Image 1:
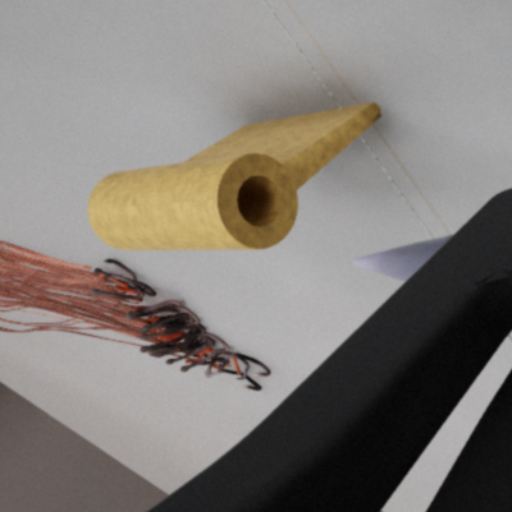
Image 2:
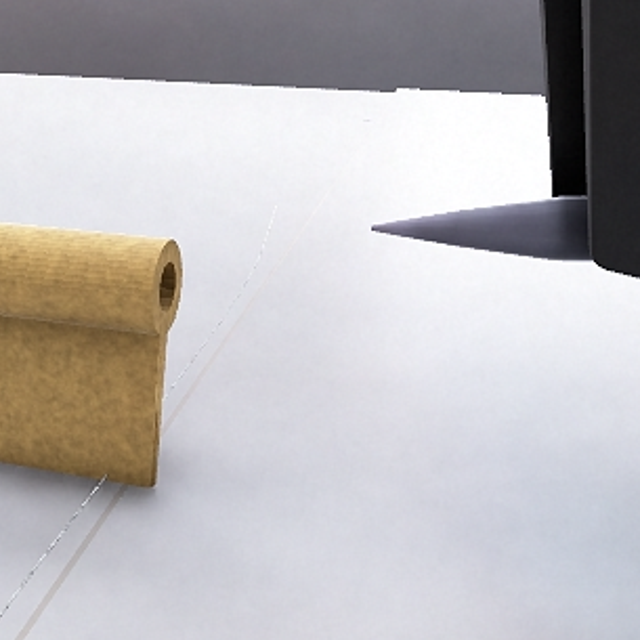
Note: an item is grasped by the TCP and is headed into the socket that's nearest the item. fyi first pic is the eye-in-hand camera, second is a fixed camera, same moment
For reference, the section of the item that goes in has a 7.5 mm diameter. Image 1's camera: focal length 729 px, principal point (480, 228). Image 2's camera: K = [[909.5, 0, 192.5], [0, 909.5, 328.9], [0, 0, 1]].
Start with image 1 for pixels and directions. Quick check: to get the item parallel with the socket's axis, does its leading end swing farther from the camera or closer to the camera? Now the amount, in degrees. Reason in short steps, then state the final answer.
Leading end at (355, 261)
10 mm back along its center line: (409, 263)
If it were straight, that would be at (414, 262)
The difference has a component of 4.9 px closer to the camera
At about 5.83 px/mm, that's 4.9 / 5.83 = 0.8 mm
Its back end leans asin(0.8 / 10) = 5° that way, so its leading end points farther from the camera
Answer: closer, 5°
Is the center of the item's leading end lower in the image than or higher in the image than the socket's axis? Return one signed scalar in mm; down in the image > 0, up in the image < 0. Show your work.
Leading end at (355, 261), socket at (259, 201)
Gap along the axis ≈ 31.1 mm
Pushed straight in, it lands at (212, 260)
Its miss has a component of 57.7 px down in the image
Scale that way ≈ 6.4 px/mm
Offset = 57.7 / 6.4 = 9.0 mm
Answer: +9.0
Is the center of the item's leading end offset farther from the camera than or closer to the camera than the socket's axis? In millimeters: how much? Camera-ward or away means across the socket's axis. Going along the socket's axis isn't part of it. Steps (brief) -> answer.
Image 1: leading end at (355, 261), socket at (259, 201)
Image 2: leading end at (370, 228), socket at (167, 287)
Let g be the gap along the axis, d the offset away from image 1's camera, and s the offset downward in image 1
s ≈ 9.0 mm
In image 1 it looks 10.8 mm out along the axis: 0.59 g + 0.8 d - 0.05 s = 10.8
In image 2 it looks 28.3 mm out along the axis: 0.95 g - 0.12 d - 0.27 s = 28.3
Solving: g = 31.2 mm, d = -9.0 mm
Answer: closer, 9.0 mm
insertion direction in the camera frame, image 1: [-0.80, 0.02, 0.60]
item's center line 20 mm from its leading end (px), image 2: (516, 229)
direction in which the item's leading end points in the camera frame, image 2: [-0.97, -0.03, 0.25]
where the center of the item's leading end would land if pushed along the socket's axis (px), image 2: (167, 210)
